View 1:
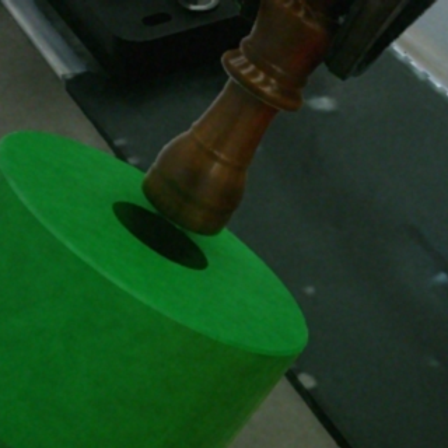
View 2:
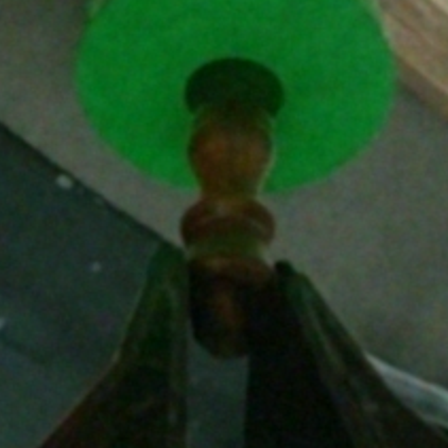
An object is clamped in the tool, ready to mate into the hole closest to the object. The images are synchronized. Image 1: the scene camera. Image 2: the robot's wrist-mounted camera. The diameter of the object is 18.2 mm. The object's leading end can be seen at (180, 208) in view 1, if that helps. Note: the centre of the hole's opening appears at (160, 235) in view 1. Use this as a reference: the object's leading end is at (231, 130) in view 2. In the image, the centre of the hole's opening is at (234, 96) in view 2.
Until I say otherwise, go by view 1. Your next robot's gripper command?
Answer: Tilt the object's back end 6.3° away from the camera, pivoting on its leading end. Move the object 5.4 mm toward the camera. Then guide it straight in.

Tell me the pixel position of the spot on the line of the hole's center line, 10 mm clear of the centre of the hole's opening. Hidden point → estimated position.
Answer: (189, 192)

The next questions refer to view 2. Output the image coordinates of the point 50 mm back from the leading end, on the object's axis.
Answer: (225, 320)

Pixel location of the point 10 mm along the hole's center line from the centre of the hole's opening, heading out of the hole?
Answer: (232, 128)

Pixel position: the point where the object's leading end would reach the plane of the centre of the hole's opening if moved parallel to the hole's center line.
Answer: (232, 114)

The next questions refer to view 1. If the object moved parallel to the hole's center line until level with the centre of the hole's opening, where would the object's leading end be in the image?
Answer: (166, 229)

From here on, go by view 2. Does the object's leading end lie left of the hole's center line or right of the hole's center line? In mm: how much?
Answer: Left, 0.2 mm

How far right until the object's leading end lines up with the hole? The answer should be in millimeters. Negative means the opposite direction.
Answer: 0.2
